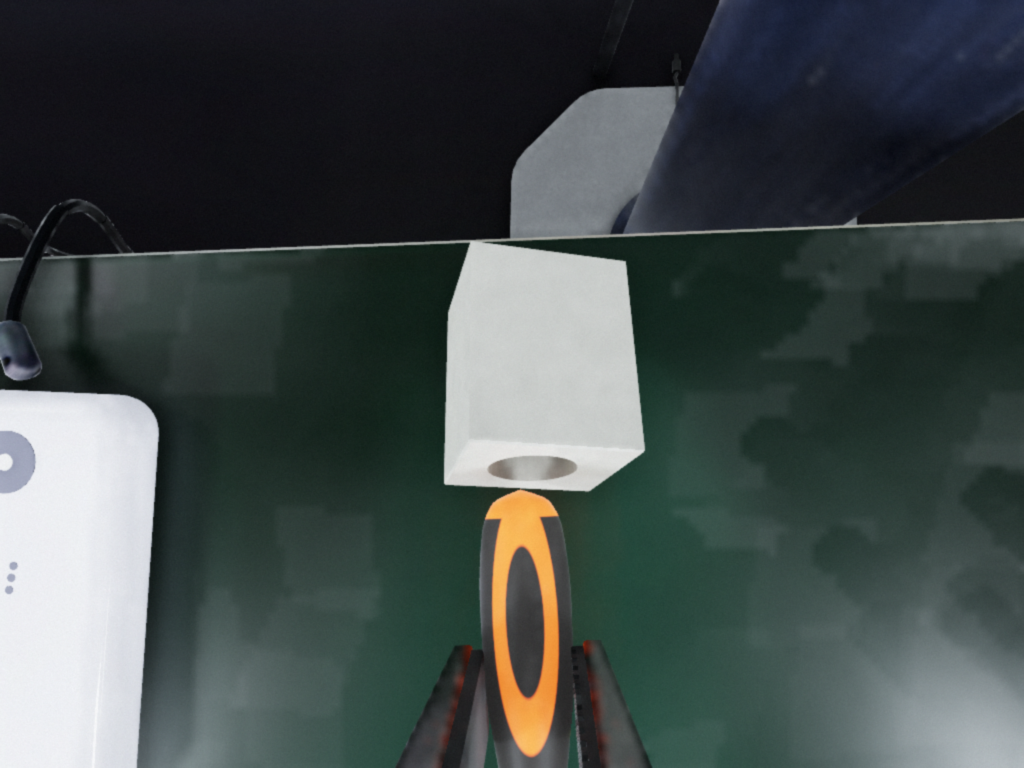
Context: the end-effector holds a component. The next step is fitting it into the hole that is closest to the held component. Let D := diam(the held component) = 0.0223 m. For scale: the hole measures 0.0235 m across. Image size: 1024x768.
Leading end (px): (520, 489)
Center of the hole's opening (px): (532, 468)
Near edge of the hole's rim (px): (532, 455)
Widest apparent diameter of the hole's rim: 90 px
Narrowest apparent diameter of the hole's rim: 25 px
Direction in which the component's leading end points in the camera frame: [-0.04, -0.98, 0.20]
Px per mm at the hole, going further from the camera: 1.1
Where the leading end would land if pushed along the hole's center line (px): (519, 466)
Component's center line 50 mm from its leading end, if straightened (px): (525, 709)
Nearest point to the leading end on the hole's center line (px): (533, 492)

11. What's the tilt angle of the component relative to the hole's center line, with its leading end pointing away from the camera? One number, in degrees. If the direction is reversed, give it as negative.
-12

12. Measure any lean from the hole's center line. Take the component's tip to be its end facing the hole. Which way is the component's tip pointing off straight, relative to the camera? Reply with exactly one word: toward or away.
toward

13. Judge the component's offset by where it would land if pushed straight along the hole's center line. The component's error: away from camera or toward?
Toward the camera.

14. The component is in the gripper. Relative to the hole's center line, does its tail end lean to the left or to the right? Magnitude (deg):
Right, 1°
